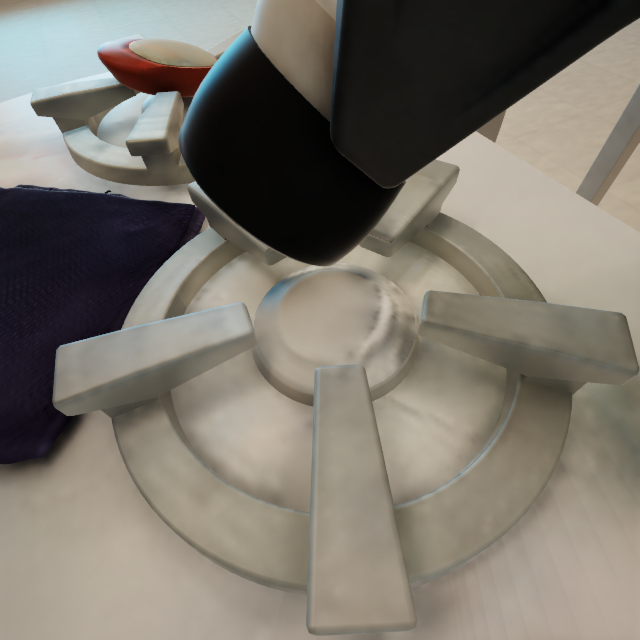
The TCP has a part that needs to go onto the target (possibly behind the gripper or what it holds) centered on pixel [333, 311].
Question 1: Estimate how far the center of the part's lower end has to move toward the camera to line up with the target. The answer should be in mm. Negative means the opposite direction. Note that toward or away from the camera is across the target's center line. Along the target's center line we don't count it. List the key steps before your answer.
Lower end at (263, 202), target at (333, 311)
Gap along the axis ≈ 43.4 mm
Pushed straight on, it lands at (289, 336)
Its miss has a component of 20.4 px toward the camera
Scale that way ≈ 2.87 px/mm
Offset = 20.4 / 2.87 = 7.1 mm
So: -7.1

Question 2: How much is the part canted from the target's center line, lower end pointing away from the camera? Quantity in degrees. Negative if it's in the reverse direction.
-9

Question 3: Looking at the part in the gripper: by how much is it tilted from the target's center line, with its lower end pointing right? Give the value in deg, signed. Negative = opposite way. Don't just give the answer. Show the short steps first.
Lower end at (263, 202)
10 mm back along its center line: (296, 157)
If it were straight, that would be at (253, 149)
The difference has a component of 41.2 px right
At about 6.13 px/mm, that's 41.2 / 6.13 = 6.7 mm
Its back end leans asin(6.7 / 10) = 42° that way, so its lower end points left
So: -42

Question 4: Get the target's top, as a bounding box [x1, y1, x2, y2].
[272, 267, 395, 365]

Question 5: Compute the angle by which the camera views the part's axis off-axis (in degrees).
67°

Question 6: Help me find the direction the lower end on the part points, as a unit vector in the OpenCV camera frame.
[-0.62, 0.59, 0.51]

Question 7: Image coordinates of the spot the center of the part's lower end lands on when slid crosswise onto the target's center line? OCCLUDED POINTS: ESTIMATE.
(330, 173)
